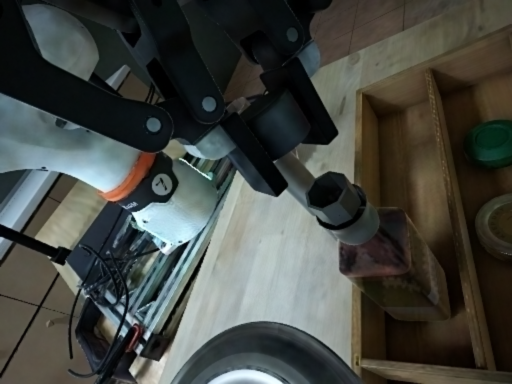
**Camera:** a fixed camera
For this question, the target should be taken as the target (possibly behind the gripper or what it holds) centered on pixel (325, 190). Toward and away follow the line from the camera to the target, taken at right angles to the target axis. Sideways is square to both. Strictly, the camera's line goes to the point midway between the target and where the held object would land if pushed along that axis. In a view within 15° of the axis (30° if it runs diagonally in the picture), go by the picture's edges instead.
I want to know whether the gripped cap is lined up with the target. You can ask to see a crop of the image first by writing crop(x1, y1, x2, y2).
crop(190, 60, 380, 250)
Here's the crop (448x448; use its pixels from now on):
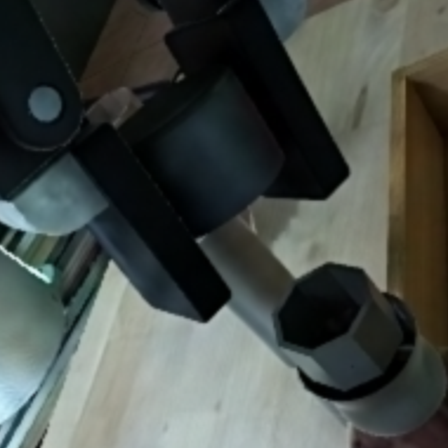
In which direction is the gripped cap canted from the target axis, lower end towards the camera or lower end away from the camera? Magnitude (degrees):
towards, 14.6 deg
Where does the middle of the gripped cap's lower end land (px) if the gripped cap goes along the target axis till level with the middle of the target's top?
[305, 292]
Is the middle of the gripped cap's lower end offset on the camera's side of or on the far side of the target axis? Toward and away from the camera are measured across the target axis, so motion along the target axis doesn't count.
far side
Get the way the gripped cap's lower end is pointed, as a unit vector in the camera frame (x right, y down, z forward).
[0.58, 0.72, 0.39]
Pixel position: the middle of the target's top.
[319, 307]
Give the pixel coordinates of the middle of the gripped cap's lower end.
[218, 195]
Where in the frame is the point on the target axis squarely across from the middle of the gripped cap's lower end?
[232, 209]
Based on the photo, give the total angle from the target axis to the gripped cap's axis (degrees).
16.0 deg
